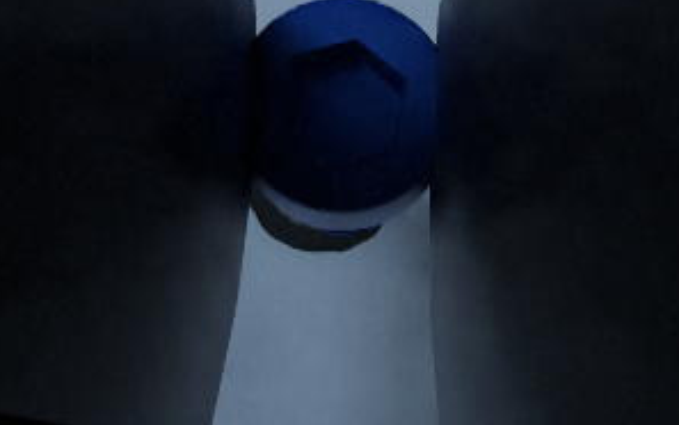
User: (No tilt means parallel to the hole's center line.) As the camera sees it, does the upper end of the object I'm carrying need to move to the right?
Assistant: Yes
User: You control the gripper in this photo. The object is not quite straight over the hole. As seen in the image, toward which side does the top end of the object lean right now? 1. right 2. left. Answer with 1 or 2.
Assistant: 2
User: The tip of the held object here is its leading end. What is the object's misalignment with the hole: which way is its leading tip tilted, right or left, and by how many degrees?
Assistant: Right, 6 degrees
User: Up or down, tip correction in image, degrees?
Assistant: Down 2°
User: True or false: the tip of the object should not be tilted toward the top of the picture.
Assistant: True
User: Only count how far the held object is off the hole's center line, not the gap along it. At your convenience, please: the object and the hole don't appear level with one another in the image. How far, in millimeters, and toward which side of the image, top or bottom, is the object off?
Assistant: Toward the bottom, 3.6 mm
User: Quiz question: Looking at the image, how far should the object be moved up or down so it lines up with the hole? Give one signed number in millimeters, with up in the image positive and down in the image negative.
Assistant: +3.6 mm
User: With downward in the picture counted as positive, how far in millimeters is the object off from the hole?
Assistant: +3.6 mm
